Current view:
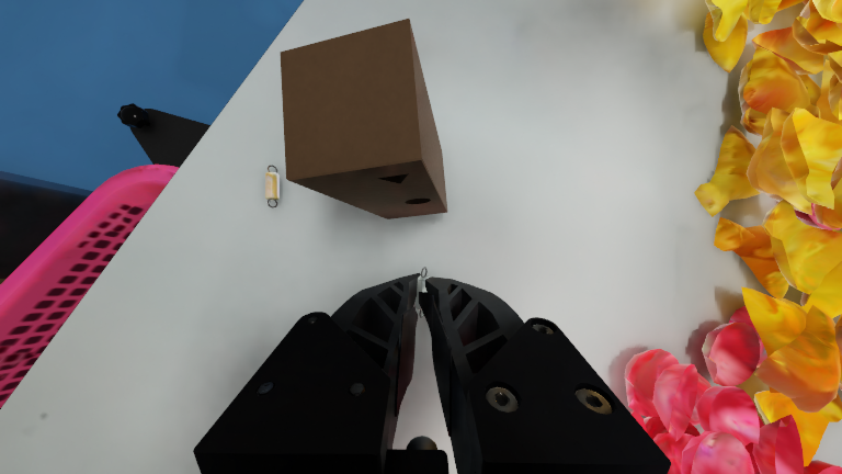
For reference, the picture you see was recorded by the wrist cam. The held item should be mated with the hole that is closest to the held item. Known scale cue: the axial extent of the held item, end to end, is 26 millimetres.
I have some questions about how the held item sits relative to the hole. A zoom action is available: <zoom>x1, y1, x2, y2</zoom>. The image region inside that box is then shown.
<zoom>300, 180, 500, 380</zoom>
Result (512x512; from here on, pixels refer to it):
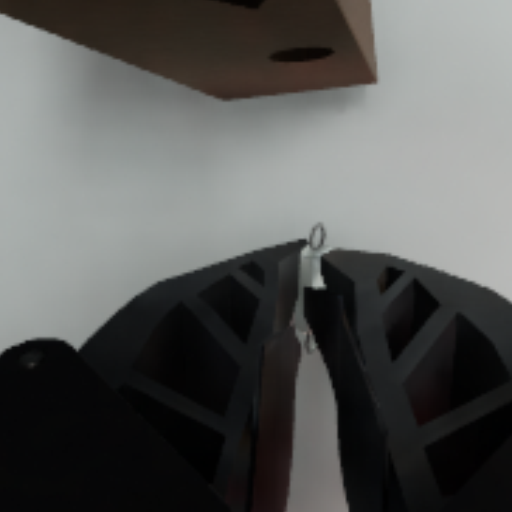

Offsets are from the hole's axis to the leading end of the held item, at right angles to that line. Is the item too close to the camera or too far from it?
Too far

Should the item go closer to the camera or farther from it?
Closer

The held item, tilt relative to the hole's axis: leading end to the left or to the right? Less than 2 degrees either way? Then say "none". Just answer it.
Right

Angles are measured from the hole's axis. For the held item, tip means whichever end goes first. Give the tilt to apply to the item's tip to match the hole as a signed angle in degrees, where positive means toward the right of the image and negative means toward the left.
-7°

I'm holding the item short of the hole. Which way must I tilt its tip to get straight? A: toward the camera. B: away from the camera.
B

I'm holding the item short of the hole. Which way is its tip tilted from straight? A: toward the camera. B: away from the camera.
A

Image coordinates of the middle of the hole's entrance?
[301, 55]

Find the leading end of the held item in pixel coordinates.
[318, 221]

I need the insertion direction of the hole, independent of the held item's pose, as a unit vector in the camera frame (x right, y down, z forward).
[-0.09, -0.99, 0.07]

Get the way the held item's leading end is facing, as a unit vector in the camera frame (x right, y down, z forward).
[0.04, -0.99, -0.16]

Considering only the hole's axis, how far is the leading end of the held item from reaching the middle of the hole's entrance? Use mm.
30.2 mm

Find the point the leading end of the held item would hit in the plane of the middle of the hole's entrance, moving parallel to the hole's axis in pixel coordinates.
[304, 63]

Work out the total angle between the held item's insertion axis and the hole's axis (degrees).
15
